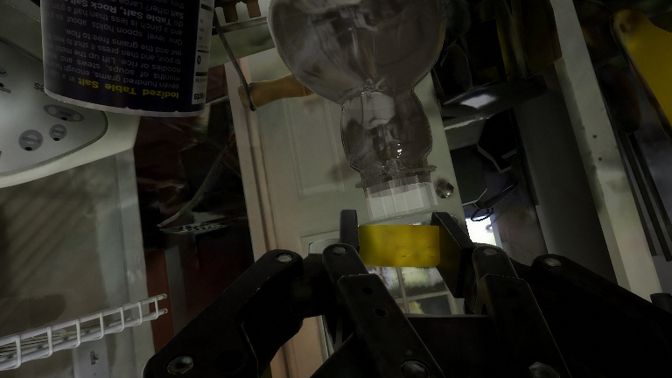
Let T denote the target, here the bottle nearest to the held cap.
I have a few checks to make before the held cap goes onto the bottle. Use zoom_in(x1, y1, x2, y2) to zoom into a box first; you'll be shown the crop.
zoom_in(350, 160, 480, 290)
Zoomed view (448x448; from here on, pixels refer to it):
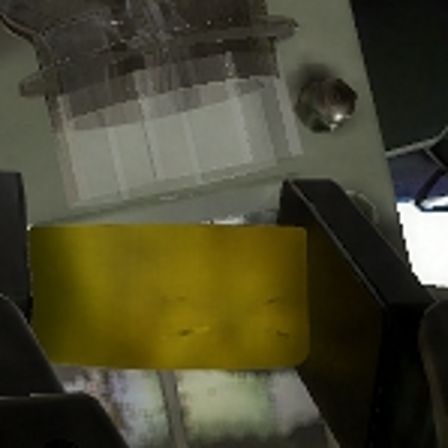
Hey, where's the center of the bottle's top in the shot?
[182, 183]
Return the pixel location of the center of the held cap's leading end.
[164, 228]
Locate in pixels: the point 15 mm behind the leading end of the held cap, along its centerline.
[166, 350]
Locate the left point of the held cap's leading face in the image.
[27, 228]
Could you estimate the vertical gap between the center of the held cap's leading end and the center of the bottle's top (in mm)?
4.8 mm
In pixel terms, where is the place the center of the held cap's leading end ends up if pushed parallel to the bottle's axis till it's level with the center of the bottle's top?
[156, 190]
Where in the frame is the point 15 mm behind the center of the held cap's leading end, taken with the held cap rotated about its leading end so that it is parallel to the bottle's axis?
[190, 348]
